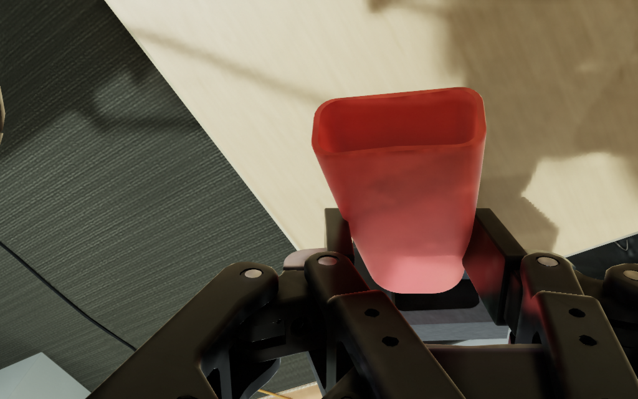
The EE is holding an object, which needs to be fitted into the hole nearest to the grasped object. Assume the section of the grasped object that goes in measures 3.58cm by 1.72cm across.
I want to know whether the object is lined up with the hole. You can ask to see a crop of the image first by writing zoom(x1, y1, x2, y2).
zoom(200, 9, 590, 399)
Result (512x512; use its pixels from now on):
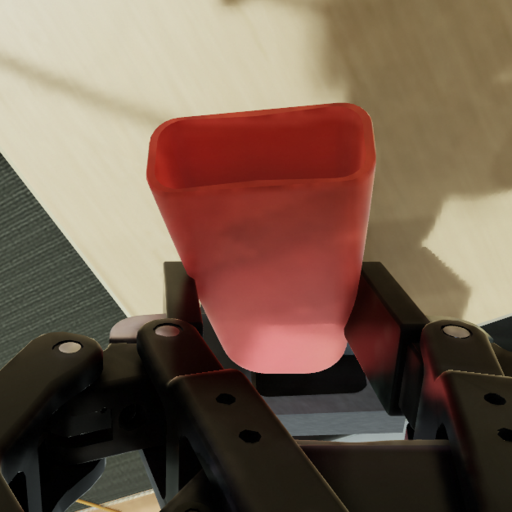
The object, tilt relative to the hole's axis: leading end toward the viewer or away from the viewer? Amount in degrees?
Away, 4 degrees
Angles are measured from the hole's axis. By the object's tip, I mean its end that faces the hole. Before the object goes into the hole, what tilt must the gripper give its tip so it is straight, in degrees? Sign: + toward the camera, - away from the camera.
+4°
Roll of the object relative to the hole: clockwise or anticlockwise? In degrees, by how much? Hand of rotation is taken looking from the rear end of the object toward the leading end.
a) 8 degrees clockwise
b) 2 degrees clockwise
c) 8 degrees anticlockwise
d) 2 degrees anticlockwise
b
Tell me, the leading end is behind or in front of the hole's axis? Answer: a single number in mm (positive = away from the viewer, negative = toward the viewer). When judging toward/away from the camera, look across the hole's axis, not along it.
-0.1
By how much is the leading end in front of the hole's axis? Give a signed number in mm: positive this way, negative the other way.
0.1
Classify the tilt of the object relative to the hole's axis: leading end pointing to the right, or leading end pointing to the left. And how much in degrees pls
Left, 1 degree
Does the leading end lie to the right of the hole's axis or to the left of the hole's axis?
Left
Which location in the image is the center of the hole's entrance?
(308, 367)
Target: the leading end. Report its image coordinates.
(286, 353)
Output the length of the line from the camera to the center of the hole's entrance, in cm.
23.1 cm
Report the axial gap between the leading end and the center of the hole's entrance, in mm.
13.0 mm
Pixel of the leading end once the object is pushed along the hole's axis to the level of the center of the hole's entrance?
(289, 369)
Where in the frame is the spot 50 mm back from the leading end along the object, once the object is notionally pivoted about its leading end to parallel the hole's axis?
(271, 271)
